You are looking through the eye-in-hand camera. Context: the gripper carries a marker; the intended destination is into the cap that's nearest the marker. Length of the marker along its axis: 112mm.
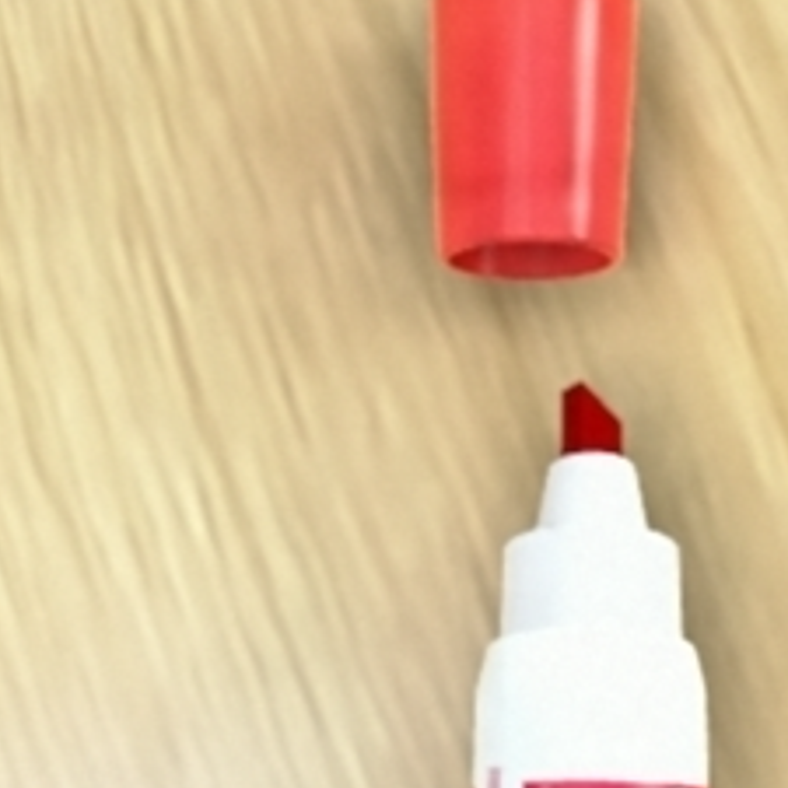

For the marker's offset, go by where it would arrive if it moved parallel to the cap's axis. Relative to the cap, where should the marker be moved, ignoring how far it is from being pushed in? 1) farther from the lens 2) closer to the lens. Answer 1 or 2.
1

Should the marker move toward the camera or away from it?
away

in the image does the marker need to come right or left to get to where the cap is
left

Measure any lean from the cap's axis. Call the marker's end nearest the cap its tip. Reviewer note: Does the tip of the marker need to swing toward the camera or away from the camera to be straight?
The tip needs to swing 16.5° toward the camera.

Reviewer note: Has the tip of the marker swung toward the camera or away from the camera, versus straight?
The tip has swung 16.5° away from the camera.
